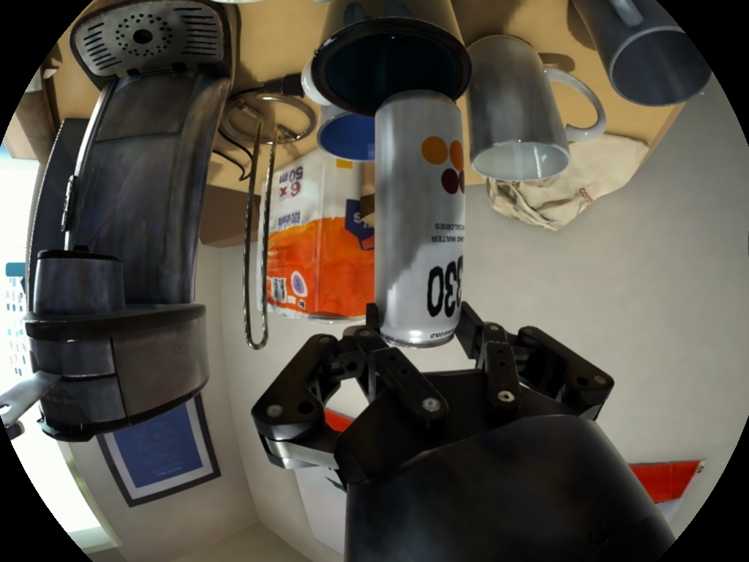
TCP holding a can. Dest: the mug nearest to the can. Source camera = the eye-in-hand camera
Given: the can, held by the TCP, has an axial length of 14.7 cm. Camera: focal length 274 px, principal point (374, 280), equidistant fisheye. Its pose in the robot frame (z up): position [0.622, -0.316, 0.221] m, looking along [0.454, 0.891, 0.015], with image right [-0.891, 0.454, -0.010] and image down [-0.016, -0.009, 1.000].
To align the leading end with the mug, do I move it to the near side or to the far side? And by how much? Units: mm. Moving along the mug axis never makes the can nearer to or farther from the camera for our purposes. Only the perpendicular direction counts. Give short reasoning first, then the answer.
Leading end at (417, 106), mug at (390, 79)
Gap along the axis ≈ 17.7 mm
Pushed straight in, it lands at (416, 85)
Its miss has a component of 7.1 px to the far side
Scale that way ≈ 0.92 px/mm
Offset = 7.1 / 0.92 = 7.7 mm
Answer: 7.7 mm to the near side
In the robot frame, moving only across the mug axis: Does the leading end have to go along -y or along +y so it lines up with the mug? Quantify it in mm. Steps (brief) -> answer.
Move right ≈ -16.3 mm, along [-0.94, 0.34, 0.00]
Move to the far side ≈ -7.7 mm, along [0.34, 0.94, 0.00]
y: -16.3 × 0.34 + -7.7 × 0.94 = -12.8 mm
Answer: 12.8 mm -y
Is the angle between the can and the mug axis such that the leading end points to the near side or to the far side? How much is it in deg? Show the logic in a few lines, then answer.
If it were straight, the can would be seen about 54° from end-on
It's seen about 63° from end-on
Its rear end leans 63 - 54 = 9° to the far side, so its leading end points to the near side
Answer: 9° to the near side
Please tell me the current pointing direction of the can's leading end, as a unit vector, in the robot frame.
[-0.05, -0.14, -0.99]
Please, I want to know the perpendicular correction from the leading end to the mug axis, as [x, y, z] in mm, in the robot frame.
[12.7, -12.9, 0.0]
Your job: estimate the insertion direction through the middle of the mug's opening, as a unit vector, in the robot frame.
[0.00, 0.00, -1.00]
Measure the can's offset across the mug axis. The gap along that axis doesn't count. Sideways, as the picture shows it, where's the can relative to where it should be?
Too far right
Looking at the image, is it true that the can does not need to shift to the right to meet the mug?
Yes
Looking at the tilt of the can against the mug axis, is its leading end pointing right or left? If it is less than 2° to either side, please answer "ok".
ok
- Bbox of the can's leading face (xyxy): [381, 88, 454, 119]
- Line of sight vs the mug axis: 49°
